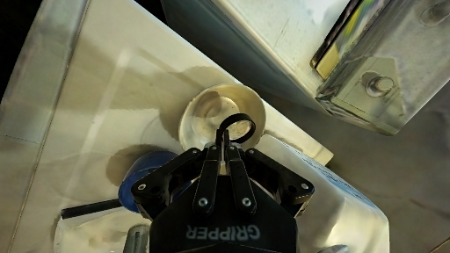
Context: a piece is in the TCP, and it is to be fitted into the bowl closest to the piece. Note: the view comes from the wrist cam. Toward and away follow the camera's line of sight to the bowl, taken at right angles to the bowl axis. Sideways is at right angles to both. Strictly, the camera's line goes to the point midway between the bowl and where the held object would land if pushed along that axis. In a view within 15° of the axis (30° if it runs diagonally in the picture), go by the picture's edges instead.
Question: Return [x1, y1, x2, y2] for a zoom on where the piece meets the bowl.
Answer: [130, 40, 290, 200]
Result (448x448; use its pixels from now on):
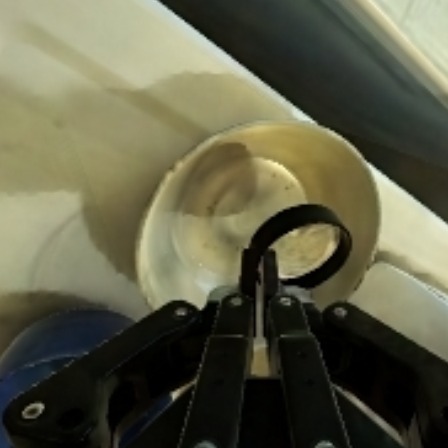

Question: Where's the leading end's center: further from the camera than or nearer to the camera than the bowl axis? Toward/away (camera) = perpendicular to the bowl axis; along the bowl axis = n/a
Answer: nearer

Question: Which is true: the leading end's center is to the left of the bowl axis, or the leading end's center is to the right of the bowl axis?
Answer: right

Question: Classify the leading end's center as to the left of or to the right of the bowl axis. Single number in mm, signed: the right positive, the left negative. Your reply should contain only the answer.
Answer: 13

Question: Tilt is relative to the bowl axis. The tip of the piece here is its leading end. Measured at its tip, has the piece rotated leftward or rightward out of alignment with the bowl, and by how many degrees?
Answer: Rightward, 10°

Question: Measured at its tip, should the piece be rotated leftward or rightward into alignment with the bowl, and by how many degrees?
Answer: Leftward, 10°

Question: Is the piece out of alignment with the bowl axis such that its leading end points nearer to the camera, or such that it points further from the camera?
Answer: nearer

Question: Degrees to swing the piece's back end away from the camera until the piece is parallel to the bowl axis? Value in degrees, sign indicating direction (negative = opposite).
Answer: -14

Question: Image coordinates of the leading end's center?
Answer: x=295, y=242

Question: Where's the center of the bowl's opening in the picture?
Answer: x=270, y=252

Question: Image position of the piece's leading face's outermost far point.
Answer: x=314, y=264

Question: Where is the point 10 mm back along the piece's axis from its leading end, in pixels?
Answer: x=302, y=256

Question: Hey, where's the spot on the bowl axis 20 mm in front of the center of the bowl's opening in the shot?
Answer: x=284, y=270

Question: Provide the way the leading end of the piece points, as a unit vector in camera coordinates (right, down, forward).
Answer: [-0.30, -0.68, 0.67]

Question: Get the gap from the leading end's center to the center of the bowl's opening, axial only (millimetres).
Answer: 16 mm

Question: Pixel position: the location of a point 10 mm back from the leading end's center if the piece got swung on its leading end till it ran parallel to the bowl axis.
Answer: x=303, y=251

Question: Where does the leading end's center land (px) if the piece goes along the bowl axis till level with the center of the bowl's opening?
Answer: x=283, y=229
